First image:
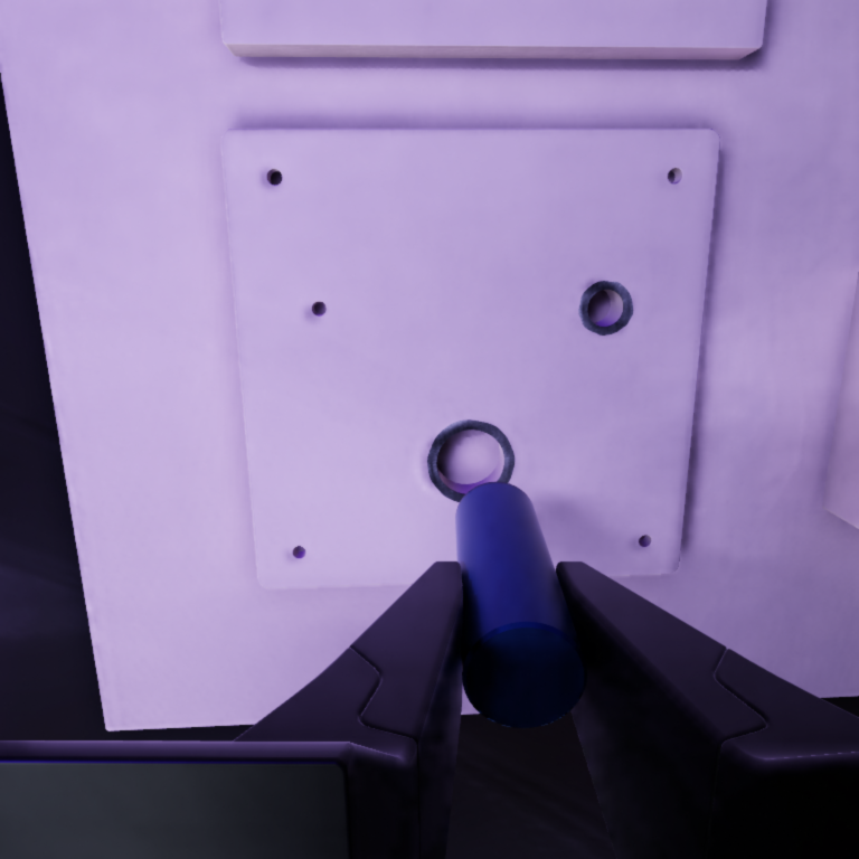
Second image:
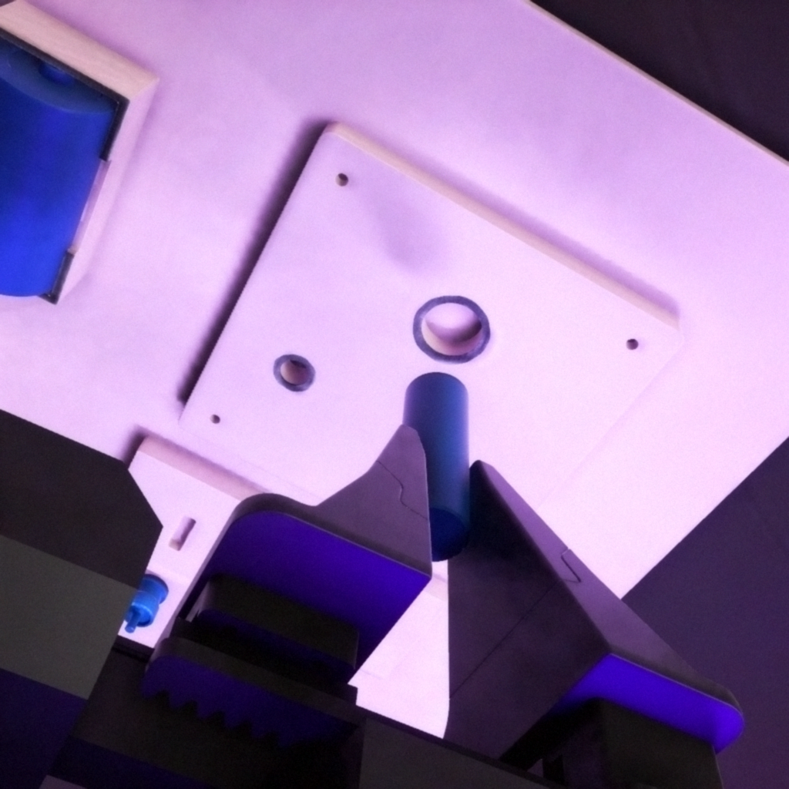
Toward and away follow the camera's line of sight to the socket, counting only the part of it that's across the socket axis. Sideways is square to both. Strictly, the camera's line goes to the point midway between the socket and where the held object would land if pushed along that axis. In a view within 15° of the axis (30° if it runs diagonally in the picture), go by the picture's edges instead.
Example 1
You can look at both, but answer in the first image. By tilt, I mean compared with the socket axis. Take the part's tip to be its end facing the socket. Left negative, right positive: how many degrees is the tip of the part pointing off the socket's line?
4.6°

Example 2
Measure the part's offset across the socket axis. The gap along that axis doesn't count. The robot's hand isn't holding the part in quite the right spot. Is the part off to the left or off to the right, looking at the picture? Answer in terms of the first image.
It's off to the right.

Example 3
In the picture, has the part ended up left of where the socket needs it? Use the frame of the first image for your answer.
No

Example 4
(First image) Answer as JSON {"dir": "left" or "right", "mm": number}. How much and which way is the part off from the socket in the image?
{"dir": "right", "mm": 1}
